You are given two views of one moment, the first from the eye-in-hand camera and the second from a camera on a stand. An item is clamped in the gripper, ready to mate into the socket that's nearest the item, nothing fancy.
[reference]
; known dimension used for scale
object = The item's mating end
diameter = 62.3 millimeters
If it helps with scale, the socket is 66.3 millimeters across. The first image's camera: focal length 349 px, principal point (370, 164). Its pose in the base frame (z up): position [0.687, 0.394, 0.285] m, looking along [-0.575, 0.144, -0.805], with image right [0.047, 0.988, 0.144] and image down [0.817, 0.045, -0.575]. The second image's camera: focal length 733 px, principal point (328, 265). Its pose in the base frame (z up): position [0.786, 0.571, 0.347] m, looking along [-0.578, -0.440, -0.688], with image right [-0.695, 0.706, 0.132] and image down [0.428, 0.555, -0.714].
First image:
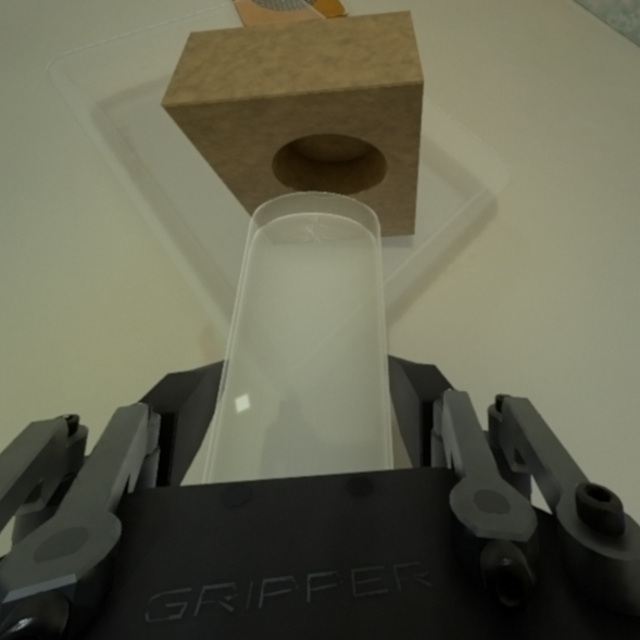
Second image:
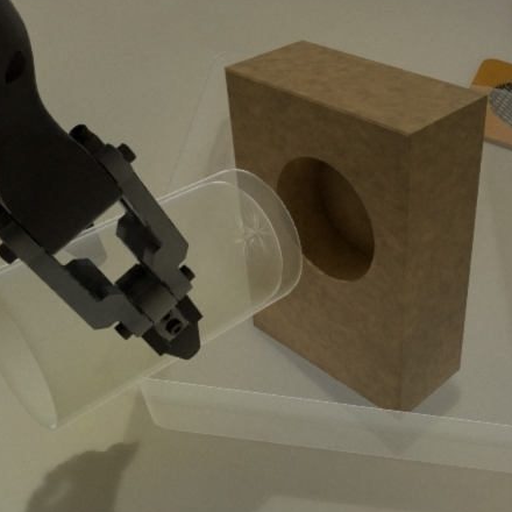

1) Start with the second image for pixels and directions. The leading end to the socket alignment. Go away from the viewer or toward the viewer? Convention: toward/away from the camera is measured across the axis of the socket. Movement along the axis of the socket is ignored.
Away
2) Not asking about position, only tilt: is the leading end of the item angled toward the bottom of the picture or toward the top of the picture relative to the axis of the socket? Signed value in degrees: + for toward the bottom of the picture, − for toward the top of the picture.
1
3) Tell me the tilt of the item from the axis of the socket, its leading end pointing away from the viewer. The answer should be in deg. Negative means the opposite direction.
0
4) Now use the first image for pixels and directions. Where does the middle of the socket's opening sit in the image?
(330, 170)
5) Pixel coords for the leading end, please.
(317, 221)
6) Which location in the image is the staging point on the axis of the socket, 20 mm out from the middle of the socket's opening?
(329, 200)
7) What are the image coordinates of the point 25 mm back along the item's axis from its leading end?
(314, 270)
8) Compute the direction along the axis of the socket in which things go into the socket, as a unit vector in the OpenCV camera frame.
[-0.05, -0.82, 0.57]
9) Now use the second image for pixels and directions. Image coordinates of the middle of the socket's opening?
(323, 221)
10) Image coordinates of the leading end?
(259, 231)
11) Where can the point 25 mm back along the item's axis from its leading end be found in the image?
(215, 253)
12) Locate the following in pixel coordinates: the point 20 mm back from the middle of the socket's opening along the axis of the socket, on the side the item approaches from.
(293, 238)
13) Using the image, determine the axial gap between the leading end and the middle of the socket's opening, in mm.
37
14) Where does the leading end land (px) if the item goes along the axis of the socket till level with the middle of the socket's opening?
(315, 200)
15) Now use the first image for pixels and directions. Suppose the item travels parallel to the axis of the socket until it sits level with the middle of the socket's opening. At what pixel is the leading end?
(319, 161)
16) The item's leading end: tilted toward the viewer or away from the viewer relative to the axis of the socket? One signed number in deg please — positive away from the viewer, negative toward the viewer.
1
